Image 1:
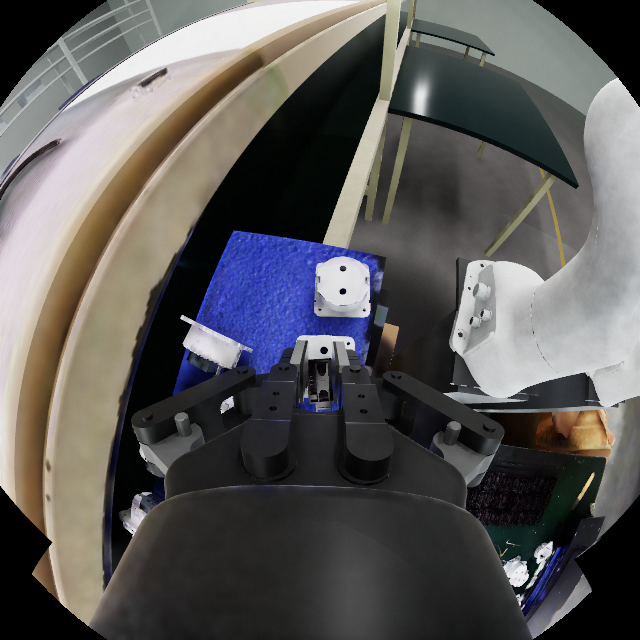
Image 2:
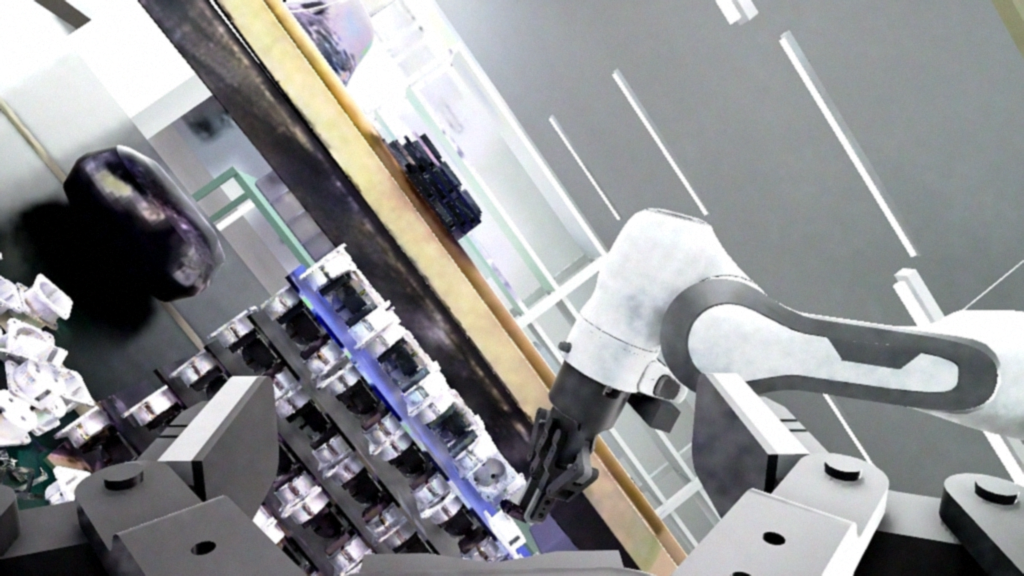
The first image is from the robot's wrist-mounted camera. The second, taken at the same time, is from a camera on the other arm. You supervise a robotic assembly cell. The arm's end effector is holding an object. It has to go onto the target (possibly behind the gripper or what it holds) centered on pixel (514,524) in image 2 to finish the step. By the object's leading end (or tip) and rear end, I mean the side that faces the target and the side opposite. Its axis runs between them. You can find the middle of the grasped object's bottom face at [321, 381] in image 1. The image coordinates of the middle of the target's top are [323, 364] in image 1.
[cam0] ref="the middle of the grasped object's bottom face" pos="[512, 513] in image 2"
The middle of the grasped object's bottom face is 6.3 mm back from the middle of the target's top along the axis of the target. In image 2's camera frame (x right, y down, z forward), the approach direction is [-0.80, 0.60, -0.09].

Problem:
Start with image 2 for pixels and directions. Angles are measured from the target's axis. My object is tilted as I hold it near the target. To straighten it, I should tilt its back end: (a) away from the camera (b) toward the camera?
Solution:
a

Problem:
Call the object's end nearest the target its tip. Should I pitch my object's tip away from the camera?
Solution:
No.

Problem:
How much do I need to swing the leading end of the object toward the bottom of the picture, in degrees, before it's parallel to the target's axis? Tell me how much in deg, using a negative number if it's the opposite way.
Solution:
-12.8

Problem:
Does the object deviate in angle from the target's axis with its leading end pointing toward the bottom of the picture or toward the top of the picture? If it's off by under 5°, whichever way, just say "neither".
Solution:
down

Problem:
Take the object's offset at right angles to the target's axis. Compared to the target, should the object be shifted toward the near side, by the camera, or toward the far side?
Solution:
Toward the far side, 7.3 mm.
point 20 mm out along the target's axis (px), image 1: [322, 359]
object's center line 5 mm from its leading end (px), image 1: [321, 383]
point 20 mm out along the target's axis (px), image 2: [529, 513]
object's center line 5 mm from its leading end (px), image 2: [515, 509]
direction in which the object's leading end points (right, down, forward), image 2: [-0.60, 0.79, 0.09]
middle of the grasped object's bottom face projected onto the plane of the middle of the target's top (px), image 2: [507, 517]
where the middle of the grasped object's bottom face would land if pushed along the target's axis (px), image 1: [321, 382]
